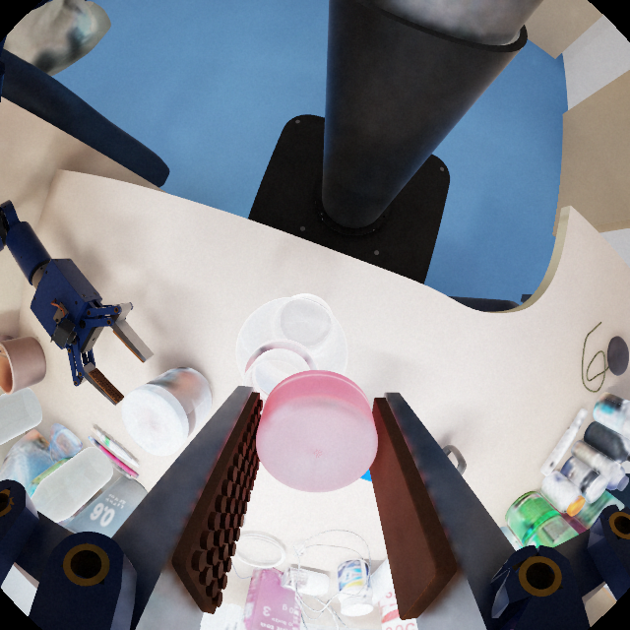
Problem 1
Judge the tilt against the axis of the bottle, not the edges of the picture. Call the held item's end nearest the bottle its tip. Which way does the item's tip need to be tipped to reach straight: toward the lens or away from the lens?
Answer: Away from the lens, by 4.1°.

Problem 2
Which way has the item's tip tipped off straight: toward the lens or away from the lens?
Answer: Toward the lens, by 4.1°.

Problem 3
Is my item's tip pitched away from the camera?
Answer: No.

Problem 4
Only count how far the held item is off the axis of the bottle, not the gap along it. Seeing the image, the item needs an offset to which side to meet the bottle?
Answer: The left

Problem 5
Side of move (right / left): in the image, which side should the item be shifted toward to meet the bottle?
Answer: Left
